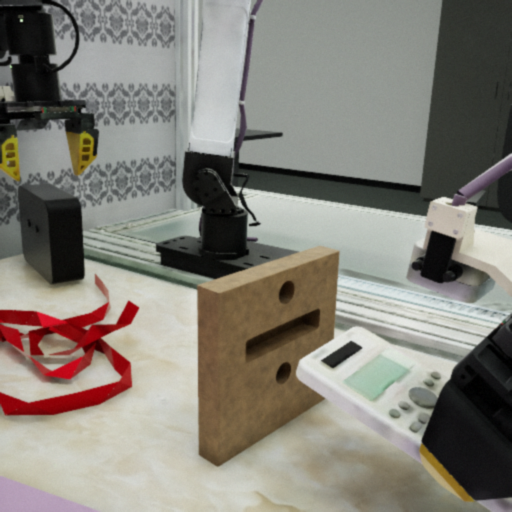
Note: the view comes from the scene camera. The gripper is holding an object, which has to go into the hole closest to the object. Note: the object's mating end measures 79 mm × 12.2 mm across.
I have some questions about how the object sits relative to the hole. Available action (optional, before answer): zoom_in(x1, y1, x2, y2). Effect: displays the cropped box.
zoom_in(180, 212, 480, 512)
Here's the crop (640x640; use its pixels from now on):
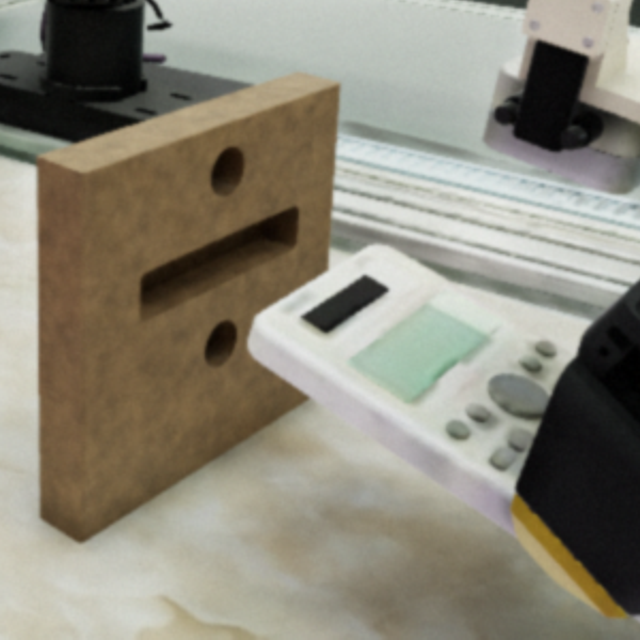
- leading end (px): (311, 289)
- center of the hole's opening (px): (224, 260)
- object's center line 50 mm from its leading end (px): (444, 372)
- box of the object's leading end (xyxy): [242, 240, 373, 345]
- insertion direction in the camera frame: [-0.74, -0.22, 0.64]
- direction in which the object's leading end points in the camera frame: [-0.75, -0.43, 0.51]
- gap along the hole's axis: 37 mm
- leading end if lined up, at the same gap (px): (312, 294)
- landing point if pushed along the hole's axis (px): (223, 255)

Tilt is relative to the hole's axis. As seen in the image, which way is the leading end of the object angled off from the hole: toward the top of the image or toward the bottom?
top

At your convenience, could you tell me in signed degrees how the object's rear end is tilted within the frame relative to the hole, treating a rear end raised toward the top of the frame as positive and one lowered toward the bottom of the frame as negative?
-10°

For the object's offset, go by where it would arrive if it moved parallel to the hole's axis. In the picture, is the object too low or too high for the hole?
It's too high in the picture.

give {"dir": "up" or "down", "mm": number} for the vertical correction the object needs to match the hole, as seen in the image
{"dir": "down", "mm": 1}

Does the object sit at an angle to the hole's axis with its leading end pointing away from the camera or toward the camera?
toward

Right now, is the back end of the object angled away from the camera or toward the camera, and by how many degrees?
Away from the camera, 10 degrees

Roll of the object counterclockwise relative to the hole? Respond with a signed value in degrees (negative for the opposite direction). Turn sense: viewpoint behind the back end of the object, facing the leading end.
0
